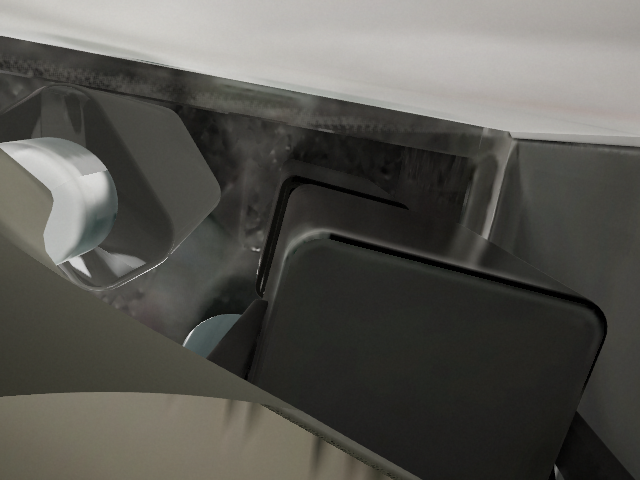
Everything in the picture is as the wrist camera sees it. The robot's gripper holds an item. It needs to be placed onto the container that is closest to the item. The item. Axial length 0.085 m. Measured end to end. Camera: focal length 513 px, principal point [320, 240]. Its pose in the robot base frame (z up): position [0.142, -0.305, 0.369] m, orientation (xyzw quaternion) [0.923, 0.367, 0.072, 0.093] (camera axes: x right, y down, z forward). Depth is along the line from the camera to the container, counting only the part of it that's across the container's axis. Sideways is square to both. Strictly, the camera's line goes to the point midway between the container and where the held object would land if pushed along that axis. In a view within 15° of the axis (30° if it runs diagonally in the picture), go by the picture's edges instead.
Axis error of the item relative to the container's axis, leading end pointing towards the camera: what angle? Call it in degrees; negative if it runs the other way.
-1
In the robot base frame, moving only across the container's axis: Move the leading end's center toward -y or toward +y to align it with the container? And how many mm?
5.8 mm -y
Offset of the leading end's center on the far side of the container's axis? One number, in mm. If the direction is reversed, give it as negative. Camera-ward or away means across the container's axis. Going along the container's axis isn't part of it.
-2.6
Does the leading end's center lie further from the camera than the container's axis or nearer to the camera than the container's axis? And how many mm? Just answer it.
2.6 mm nearer
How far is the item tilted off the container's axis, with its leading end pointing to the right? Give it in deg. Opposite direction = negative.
1
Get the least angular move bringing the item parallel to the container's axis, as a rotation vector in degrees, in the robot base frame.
[0, 1, 0]
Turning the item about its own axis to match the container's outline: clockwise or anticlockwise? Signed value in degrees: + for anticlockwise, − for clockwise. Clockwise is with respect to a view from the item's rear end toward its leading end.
-1
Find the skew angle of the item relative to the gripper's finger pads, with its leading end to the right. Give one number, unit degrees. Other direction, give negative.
-4
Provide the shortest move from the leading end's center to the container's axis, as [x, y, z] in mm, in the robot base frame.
[0.2, -5.8, 0.0]
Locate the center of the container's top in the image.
[333, 257]
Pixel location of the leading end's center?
[360, 290]
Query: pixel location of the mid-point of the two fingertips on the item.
[395, 351]
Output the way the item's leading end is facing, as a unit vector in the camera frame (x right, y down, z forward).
[-0.05, -0.21, 0.98]
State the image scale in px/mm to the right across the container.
2.0
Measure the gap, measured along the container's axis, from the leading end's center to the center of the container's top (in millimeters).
64.1
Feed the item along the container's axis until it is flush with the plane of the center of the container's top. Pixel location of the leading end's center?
[341, 248]
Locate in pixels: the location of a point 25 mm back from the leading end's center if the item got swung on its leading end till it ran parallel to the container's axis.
[371, 314]
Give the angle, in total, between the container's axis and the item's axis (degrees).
1
